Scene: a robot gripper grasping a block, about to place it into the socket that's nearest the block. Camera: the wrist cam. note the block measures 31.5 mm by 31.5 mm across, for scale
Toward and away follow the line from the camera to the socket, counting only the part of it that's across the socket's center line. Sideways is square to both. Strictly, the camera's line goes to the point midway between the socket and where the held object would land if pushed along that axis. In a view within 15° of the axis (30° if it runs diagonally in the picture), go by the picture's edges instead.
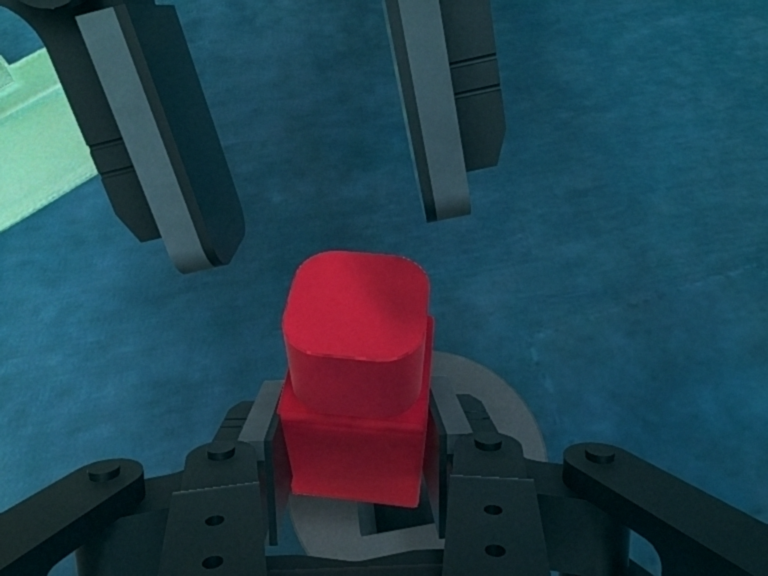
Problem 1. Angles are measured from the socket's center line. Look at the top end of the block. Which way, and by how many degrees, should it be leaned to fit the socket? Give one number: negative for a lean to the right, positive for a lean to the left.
+12°

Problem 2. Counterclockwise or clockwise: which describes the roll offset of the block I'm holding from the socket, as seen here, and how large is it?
Clockwise, 13°.

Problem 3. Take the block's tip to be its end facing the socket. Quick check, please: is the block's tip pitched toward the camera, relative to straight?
Yes

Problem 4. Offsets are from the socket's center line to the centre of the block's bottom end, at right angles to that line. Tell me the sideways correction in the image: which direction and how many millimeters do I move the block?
Right, 10 mm

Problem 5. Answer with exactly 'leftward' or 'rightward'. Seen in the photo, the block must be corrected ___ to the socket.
rightward

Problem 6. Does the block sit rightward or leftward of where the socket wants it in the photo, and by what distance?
Leftward, 10 mm

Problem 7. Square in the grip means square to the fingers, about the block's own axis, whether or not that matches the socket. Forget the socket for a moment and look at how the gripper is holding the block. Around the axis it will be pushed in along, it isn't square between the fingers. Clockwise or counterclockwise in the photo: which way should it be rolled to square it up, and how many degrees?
counterclockwise, 9 degrees

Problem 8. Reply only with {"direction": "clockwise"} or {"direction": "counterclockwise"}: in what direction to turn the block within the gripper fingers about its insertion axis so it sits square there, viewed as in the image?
{"direction": "counterclockwise"}
